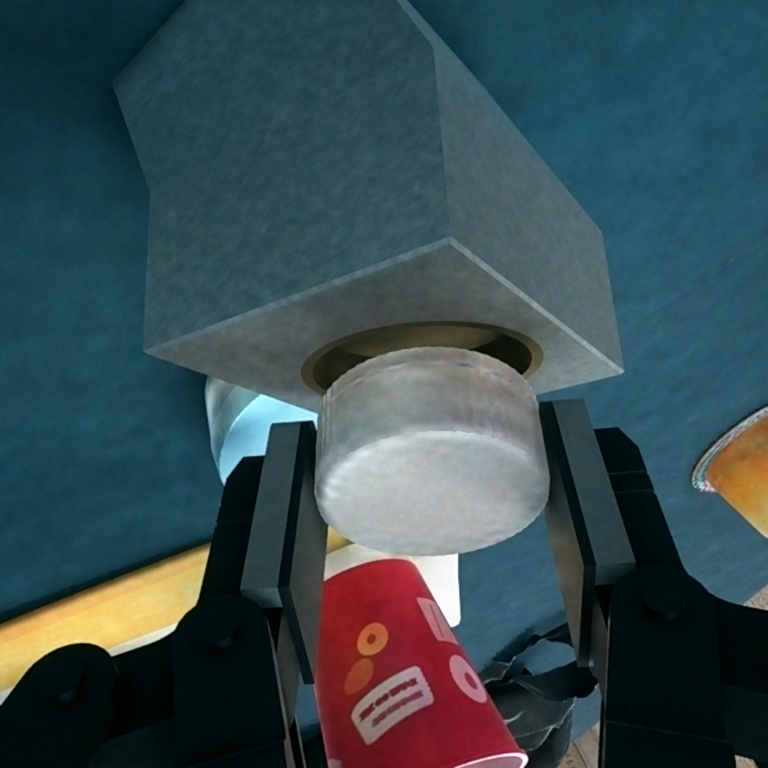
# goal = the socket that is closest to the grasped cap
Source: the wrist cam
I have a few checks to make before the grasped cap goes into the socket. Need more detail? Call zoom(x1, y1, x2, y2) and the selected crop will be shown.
zoom(210, 160, 680, 630)
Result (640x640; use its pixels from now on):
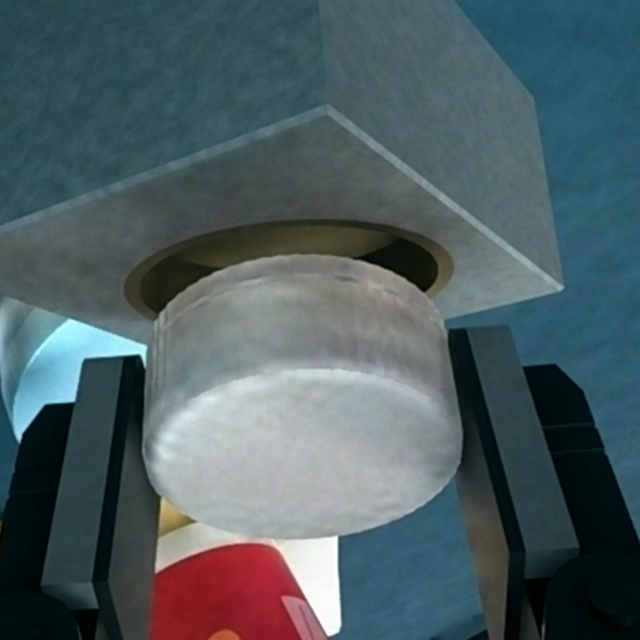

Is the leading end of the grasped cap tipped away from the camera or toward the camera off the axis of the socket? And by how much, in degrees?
away, 21°

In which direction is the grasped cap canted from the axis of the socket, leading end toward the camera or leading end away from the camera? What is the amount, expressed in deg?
away, 21°

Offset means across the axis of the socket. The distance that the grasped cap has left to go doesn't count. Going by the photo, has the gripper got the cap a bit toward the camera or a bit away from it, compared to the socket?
A bit toward the camera, 2 mm.

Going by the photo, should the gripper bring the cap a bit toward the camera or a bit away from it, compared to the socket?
A bit away from the camera, 2 mm.
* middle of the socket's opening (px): [288, 286]
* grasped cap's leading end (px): [295, 354]
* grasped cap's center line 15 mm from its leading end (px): [302, 452]
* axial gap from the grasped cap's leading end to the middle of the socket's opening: 10 mm
